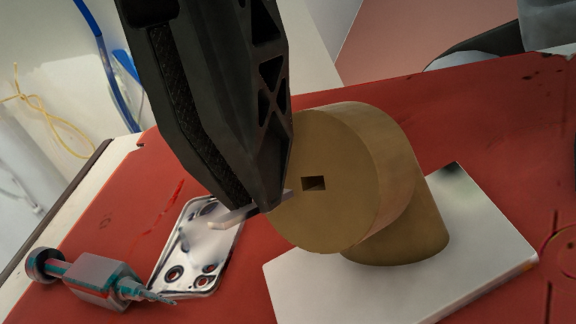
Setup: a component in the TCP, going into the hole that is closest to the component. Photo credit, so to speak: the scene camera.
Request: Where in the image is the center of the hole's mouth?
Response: [313, 183]
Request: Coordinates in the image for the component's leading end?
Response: [288, 191]
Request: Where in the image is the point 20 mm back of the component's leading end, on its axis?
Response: [243, 212]
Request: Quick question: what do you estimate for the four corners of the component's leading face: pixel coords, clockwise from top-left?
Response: [281, 188], [294, 188], [295, 194], [283, 194]
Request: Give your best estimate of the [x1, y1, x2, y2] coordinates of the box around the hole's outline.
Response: [300, 175, 325, 191]
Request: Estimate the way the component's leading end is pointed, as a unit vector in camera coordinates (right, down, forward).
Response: [0.59, -0.24, 0.77]
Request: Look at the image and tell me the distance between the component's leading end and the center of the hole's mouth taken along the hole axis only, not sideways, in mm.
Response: 13.7
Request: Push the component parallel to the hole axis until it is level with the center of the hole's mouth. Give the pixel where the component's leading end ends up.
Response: [313, 181]
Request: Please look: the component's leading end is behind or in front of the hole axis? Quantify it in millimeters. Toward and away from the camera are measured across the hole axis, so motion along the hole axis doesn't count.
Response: 0.4 mm in front
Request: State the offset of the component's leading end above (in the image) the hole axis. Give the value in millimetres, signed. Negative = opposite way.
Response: 0.4
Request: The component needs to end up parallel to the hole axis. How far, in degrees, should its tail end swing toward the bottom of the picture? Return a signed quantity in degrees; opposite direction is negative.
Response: -2
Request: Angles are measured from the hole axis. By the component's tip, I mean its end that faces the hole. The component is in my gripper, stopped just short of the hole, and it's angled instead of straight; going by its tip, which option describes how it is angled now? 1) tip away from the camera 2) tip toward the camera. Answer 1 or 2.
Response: 2
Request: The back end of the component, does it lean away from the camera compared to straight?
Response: Yes
